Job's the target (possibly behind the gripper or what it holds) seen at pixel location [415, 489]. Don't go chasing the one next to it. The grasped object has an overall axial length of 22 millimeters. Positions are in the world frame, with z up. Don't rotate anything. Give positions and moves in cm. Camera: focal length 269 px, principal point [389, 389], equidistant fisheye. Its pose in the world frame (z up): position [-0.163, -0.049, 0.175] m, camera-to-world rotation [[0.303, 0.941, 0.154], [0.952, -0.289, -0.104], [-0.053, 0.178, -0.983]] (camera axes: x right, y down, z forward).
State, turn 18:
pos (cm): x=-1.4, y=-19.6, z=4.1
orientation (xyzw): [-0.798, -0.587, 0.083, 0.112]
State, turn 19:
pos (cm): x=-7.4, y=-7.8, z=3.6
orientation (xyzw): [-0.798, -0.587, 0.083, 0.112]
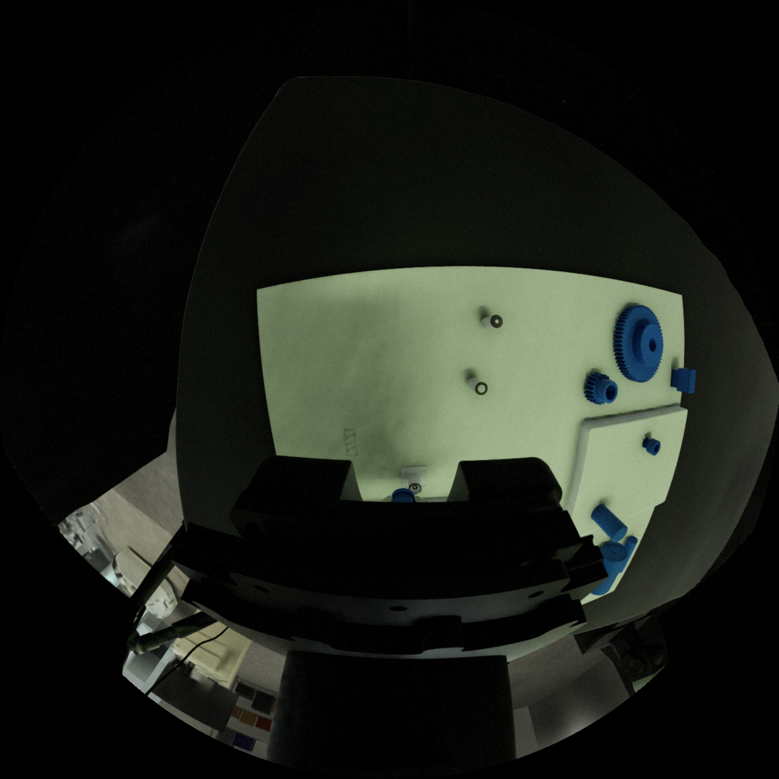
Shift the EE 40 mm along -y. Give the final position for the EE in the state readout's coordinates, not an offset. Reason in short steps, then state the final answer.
Now at x=-7.4, y=-7.8, z=3.6
Move by x=0.0, y=-4.0, z=0.0
x: -7.4 + 0.0 = -7.4
y: -7.8 - 4.0 = -11.8
z: 3.6 + 0.0 = 3.6
So: x=-7.4, y=-11.8, z=3.6
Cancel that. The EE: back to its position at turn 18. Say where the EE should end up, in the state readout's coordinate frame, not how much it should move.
x=-1.4, y=-19.6, z=4.1
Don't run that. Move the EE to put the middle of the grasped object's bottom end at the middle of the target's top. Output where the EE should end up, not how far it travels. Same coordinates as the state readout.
x=-7.2, y=-7.1, z=2.7
